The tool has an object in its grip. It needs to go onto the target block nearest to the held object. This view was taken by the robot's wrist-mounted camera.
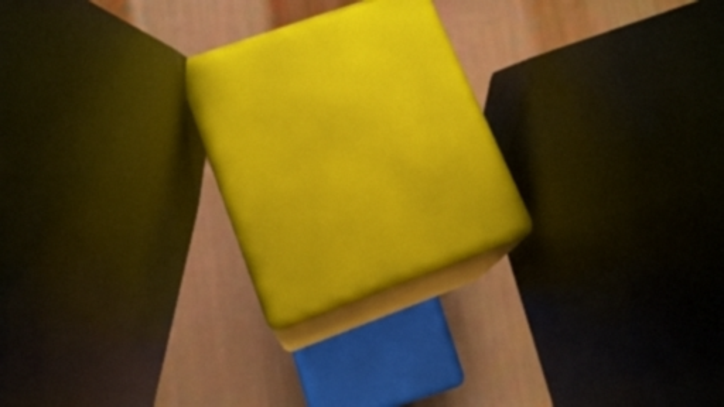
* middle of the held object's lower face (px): [345, 213]
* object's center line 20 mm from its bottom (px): [349, 173]
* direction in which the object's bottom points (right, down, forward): [-0.04, 0.26, 0.96]

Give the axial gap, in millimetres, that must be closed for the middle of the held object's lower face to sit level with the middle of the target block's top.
Can't tell exactly from nearly end-on: about 22 to 38 mm. A look from the side would help.
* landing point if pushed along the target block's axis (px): [342, 242]
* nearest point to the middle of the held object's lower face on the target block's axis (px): [345, 214]

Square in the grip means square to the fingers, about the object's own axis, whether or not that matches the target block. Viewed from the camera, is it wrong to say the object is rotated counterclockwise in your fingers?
No

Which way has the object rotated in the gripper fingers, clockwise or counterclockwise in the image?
Counterclockwise

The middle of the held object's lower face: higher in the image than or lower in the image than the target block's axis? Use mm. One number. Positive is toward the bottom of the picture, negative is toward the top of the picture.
-0.2

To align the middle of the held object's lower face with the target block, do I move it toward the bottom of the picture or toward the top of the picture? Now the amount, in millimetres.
0.2 mm down

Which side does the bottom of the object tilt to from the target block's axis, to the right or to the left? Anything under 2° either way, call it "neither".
neither

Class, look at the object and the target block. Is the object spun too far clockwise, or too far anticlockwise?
anticlockwise

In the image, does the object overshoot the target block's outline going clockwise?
No.

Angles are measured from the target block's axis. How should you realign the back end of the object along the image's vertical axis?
Tilt it down
